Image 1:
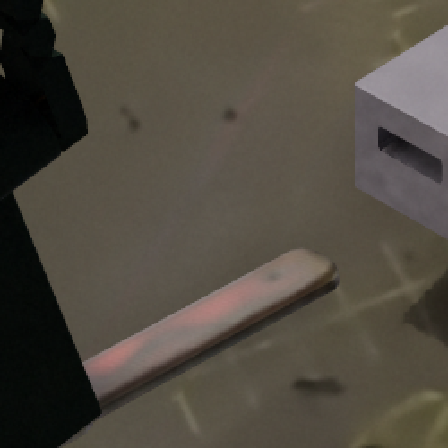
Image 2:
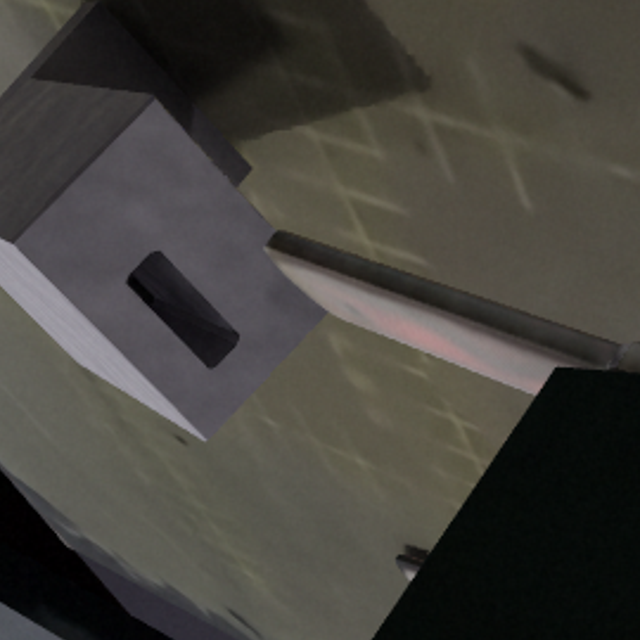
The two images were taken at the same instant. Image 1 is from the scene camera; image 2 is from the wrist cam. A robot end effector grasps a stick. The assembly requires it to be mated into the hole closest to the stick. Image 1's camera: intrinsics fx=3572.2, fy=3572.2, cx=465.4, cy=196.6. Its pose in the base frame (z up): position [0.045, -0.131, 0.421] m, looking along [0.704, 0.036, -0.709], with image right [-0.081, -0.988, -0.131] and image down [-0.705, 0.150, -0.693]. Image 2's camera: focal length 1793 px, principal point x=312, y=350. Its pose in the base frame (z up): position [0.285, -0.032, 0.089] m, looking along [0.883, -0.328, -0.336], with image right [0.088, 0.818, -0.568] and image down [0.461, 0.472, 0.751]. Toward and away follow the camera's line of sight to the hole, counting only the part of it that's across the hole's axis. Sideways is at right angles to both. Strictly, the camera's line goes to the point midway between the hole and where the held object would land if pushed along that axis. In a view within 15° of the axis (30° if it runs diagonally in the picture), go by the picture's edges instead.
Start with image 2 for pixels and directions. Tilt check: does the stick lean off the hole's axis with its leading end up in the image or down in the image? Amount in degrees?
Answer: up, 1°
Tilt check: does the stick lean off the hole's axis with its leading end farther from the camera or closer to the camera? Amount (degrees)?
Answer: closer, 9°
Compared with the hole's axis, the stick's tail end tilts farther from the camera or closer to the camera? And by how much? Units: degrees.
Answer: farther, 9°
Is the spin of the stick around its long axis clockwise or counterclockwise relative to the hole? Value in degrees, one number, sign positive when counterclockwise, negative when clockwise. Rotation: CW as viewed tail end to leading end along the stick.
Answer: 5
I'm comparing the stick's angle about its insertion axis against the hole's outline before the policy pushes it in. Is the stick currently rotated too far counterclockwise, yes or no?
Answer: Yes.
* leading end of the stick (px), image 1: x=328, y=261
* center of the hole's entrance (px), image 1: x=409, y=155
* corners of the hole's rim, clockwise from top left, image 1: x=377, y=125, x=442, y=160, x=441, y=185, x=377, y=149
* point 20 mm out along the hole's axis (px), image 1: x=320, y=212
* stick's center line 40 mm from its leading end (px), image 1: x=113, y=378
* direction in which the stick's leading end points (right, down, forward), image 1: [0.77, -0.42, 0.47]
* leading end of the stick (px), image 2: x=293, y=267
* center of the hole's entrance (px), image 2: x=184, y=310
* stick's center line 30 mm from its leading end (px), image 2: x=499, y=343
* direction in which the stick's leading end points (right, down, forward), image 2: [-0.53, -0.23, 0.82]
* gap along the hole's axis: 21.7 mm
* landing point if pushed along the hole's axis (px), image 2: x=208, y=240
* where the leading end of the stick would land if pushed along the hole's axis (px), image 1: x=425, y=197
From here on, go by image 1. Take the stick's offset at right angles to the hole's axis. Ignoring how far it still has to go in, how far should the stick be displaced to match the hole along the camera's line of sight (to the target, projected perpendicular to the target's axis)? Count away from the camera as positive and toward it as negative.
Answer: -2.8 mm
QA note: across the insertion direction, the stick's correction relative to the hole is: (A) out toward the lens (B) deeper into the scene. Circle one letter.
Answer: A
